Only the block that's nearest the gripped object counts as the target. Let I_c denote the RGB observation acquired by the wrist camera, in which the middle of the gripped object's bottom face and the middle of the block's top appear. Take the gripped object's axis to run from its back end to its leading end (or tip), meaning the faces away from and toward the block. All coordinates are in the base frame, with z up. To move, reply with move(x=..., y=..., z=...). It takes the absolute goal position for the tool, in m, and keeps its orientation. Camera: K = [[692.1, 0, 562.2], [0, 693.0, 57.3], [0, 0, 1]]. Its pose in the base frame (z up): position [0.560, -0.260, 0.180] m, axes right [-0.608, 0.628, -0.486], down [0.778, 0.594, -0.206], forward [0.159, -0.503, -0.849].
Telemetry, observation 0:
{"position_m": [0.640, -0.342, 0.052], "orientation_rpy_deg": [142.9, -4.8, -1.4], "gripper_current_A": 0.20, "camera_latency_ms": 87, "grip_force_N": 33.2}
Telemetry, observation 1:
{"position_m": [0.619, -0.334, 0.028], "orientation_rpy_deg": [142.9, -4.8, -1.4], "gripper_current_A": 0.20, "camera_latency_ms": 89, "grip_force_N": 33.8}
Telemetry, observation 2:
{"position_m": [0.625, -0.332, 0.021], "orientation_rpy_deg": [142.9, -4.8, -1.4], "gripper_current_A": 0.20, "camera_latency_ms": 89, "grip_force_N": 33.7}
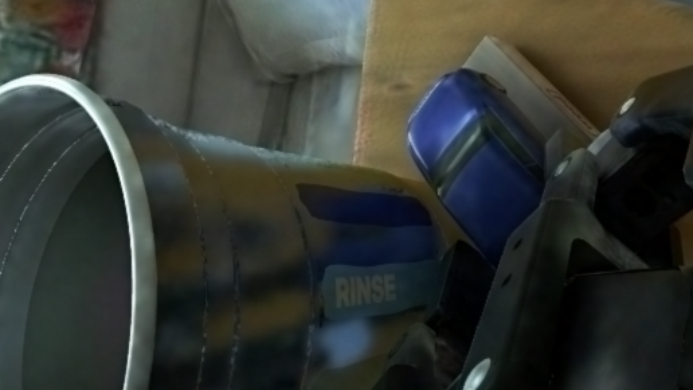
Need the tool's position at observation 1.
[0.619, -0.334, 0.028]
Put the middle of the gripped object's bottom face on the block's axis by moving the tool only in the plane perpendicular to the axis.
move(x=0.616, y=-0.336, z=0.021)
